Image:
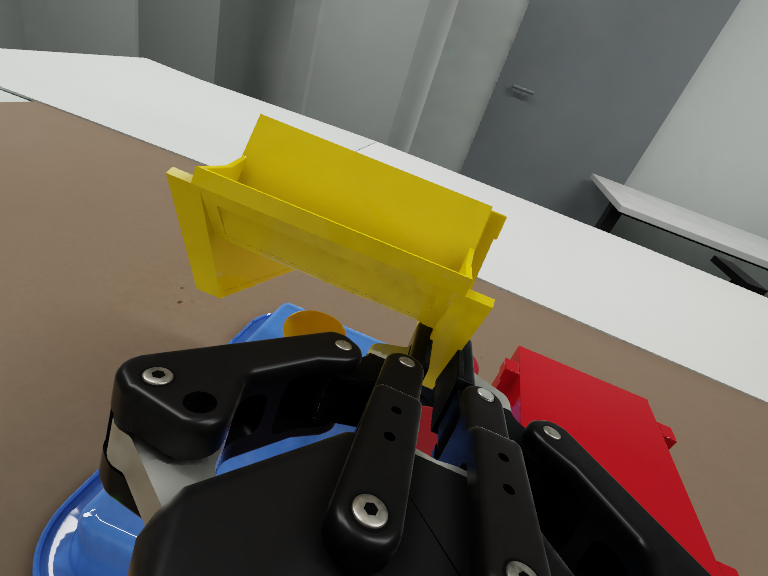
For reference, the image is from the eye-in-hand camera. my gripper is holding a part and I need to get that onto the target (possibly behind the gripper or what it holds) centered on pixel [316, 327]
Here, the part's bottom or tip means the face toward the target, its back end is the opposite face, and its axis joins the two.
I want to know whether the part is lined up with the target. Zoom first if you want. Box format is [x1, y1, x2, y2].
[160, 90, 540, 470]
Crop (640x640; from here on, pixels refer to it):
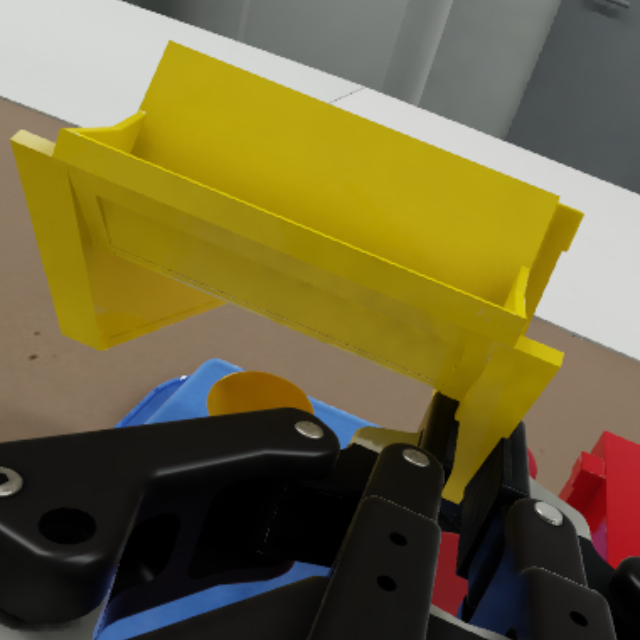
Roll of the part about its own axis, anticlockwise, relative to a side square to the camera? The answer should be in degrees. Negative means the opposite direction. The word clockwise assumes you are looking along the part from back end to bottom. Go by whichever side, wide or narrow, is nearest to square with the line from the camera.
-7.1
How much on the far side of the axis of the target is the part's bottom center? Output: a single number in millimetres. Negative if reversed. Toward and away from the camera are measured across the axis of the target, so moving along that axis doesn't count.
-0.3
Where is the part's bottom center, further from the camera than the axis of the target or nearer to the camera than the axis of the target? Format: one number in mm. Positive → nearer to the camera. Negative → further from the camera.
0.3
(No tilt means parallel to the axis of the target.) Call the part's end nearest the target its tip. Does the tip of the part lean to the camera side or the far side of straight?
It leans to the camera side, by 17.9°.
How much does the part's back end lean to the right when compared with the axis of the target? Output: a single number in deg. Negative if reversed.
4.0
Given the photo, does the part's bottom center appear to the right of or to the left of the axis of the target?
Right
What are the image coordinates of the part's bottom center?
[316, 360]
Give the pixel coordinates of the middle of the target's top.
[263, 399]
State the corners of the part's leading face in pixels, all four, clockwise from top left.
[58, 335], [239, 281], [461, 373], [458, 506]
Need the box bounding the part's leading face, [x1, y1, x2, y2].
[58, 281, 461, 506]
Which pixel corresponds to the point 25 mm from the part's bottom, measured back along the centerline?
[341, 294]
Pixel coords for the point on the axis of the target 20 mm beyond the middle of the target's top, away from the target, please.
[275, 356]
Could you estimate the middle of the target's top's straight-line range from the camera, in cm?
25.6 cm
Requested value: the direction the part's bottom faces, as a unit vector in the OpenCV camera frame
[-0.37, 0.91, 0.21]
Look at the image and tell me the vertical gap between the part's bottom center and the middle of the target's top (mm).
23.5 mm
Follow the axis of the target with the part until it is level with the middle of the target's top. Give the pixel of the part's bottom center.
[300, 410]
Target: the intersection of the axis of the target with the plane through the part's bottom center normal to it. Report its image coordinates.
[277, 348]
